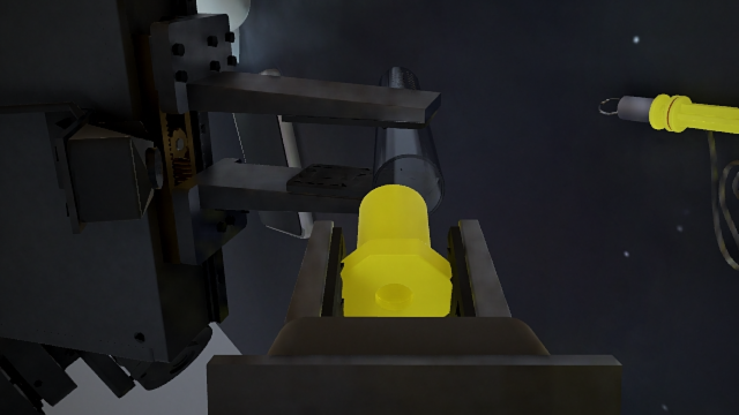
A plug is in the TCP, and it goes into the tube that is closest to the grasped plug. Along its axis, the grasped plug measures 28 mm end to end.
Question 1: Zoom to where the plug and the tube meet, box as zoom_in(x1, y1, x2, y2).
zoom_in(270, 110, 510, 350)
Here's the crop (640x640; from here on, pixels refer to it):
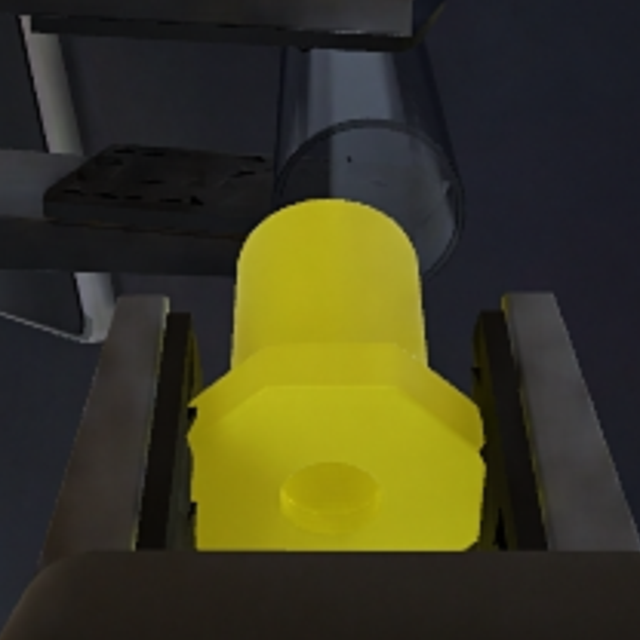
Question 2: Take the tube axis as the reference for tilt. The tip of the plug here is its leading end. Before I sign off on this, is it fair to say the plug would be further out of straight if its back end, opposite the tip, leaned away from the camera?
Yes
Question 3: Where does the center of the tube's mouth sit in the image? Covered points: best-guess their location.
x=368, y=212
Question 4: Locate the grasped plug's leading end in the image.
x=327, y=268
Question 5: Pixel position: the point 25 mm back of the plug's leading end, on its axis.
x=330, y=468
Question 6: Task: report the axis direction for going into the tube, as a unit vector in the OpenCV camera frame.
[0.02, -0.36, 0.93]
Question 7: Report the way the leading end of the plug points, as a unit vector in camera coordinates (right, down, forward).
[0.02, -0.62, 0.78]
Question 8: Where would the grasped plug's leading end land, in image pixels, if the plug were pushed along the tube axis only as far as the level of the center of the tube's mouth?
x=326, y=214
